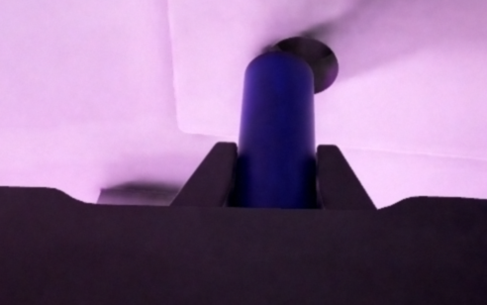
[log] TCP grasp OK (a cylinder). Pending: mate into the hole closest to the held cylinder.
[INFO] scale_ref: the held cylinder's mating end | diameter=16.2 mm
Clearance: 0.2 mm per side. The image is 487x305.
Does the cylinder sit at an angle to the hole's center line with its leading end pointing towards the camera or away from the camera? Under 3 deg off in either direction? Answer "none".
none
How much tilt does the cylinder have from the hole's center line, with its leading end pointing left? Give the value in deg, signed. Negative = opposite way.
5
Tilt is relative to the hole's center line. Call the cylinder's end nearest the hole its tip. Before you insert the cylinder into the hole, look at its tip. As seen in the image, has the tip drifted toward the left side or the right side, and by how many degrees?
The left side, 5 degrees
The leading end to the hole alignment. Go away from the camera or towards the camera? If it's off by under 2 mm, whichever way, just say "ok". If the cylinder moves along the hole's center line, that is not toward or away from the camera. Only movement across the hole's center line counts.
Towards
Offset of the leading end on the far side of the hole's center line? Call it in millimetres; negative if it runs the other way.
3
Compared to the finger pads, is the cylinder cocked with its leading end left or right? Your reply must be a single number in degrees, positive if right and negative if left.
0
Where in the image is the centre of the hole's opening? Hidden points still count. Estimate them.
(302, 67)
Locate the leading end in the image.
(278, 77)
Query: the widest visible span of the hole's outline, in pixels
72 px
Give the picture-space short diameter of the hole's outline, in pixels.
57 px
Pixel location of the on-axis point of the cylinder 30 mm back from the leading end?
(274, 169)
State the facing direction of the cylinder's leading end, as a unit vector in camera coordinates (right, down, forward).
[0.01, -0.62, 0.79]
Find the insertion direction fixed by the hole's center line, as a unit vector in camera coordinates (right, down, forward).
[0.09, -0.62, 0.78]
